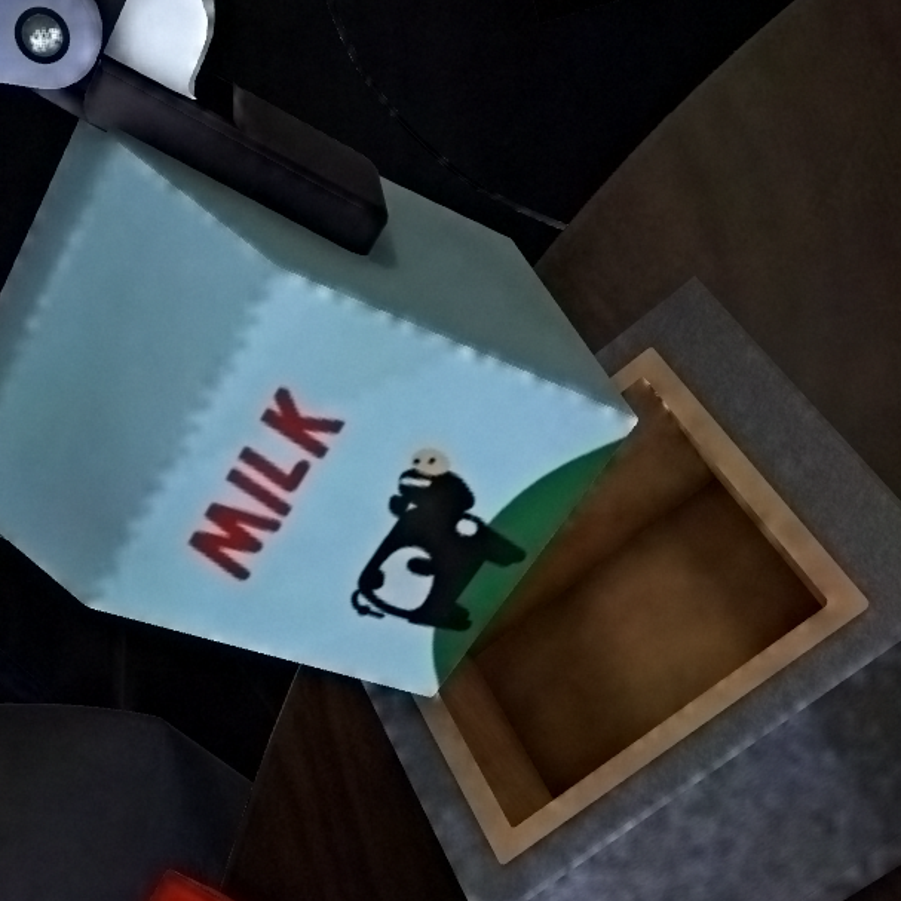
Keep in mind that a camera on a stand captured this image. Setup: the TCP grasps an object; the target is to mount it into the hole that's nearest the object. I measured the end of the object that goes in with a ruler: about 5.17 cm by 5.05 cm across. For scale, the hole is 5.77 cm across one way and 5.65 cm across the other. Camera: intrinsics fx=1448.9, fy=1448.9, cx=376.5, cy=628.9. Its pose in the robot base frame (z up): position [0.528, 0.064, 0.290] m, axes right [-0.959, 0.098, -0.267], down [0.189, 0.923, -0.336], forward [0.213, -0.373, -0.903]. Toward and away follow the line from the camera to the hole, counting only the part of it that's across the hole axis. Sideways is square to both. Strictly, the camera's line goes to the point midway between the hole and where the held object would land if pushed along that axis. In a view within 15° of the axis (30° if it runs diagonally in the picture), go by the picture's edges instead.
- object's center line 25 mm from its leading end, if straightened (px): (384, 371)

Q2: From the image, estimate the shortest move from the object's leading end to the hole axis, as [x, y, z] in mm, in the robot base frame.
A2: [-2.3, 8.0, 1.9]
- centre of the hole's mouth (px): (580, 591)

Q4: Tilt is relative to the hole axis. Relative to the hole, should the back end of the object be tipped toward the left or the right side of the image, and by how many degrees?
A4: Toward the right side, 21 degrees

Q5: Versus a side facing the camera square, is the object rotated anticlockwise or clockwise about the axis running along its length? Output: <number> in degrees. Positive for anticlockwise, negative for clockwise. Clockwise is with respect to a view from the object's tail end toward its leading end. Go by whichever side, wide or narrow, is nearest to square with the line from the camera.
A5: -26
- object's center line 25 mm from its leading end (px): (330, 411)
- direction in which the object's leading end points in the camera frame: [0.83, 0.23, 0.51]
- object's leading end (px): (473, 463)

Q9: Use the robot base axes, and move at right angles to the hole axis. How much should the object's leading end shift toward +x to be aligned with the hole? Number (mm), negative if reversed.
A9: -2.3
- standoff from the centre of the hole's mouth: 29.8 mm

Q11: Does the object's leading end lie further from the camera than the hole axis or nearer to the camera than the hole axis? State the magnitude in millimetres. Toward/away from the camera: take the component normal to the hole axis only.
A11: further, 8.3 mm

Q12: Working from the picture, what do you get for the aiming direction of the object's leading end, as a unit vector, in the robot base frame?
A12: [-0.64, 0.10, -0.76]
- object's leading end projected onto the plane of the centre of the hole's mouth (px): (560, 553)

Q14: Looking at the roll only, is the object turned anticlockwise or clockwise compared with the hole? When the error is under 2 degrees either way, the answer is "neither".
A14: neither
